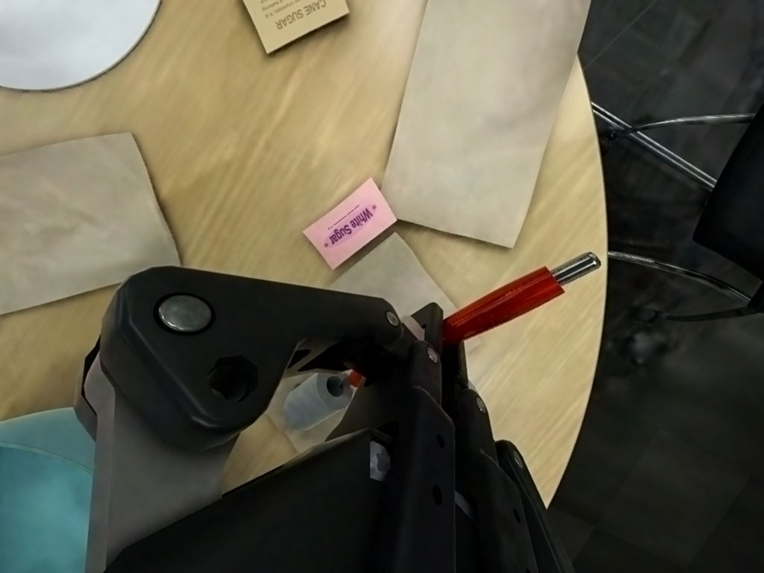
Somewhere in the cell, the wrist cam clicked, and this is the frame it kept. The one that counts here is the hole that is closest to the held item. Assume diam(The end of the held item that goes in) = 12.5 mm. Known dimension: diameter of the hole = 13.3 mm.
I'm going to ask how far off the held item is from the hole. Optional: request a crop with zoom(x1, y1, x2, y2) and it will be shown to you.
zoom(300, 330, 400, 430)
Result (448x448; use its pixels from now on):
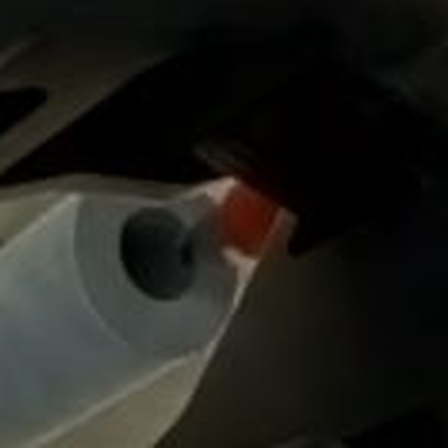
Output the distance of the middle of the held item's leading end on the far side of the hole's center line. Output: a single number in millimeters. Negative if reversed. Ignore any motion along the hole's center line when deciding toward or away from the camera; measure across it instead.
0.0
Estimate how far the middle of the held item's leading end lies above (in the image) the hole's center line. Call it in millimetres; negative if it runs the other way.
-2.1
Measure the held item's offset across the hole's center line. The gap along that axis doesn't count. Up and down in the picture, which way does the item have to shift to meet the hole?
Up
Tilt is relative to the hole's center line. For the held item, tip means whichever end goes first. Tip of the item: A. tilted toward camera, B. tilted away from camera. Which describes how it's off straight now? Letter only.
B
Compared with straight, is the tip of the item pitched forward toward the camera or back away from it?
The tip is pitched back away from the camera.
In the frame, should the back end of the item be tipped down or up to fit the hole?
up
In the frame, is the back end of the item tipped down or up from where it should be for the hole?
down
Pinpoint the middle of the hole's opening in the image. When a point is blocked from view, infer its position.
x=159, y=252
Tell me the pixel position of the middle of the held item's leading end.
x=184, y=254
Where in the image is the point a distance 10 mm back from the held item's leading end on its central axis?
x=228, y=231
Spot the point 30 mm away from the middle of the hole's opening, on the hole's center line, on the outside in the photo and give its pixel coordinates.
x=296, y=160
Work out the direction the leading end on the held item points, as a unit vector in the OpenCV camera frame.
[-0.68, 0.51, 0.52]
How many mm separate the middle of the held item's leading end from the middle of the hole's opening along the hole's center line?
4.1 mm
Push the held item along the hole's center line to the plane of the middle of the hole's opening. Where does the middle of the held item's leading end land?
x=167, y=265
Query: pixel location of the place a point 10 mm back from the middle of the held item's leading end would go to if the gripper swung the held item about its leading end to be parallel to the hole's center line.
x=228, y=224
